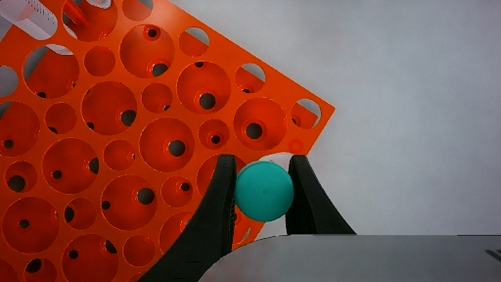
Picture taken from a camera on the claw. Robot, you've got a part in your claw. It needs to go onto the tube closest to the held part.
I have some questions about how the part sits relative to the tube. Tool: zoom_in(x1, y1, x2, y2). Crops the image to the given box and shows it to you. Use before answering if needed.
zoom_in(180, 110, 330, 260)
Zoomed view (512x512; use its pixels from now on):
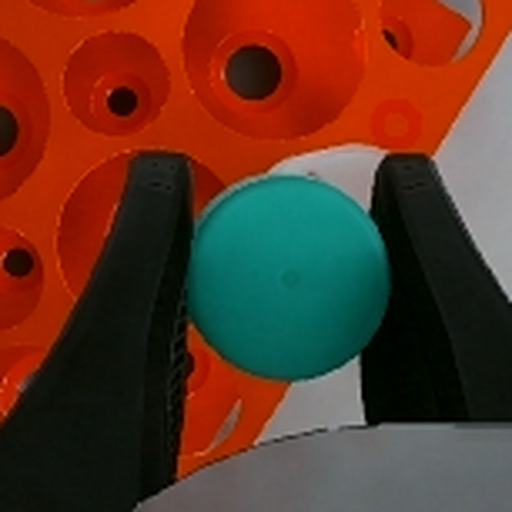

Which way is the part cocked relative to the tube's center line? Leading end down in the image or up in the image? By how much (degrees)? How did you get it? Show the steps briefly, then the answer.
Leading end at (281, 273)
10 mm back along its center line: (288, 278)
If it were straight, that would be at (290, 279)
The difference has a component of 0.6 px up in the image
At about 10.22 px/mm, that's 0.6 / 10.22 = 0.1 mm
Its tail end leans asin(0.1 / 10) = 1° that way, so its leading end points down in the image
=> down, 1°

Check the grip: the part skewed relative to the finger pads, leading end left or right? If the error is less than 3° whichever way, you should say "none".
none

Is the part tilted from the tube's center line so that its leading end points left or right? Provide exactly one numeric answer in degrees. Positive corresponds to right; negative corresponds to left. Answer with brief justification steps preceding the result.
Leading end at (281, 273)
10 mm back along its center line: (288, 278)
If it were straight, that would be at (290, 279)
The difference has a component of 1.9 px left
At about 10.2 px/mm, that's 1.9 / 10.2 = 0.2 mm
Its tail end leans asin(0.2 / 10) = 1° that way, so its leading end points right
=> 1

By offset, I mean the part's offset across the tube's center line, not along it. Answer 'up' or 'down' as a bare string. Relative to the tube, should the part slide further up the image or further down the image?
up

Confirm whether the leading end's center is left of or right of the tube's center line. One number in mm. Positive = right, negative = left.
-10.3

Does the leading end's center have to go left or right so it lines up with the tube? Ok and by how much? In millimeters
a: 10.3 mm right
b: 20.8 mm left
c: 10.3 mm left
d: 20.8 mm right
a
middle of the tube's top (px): (357, 216)
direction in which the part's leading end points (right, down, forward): [-0.04, 0.06, 1.00]
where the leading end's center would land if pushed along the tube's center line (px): (269, 264)
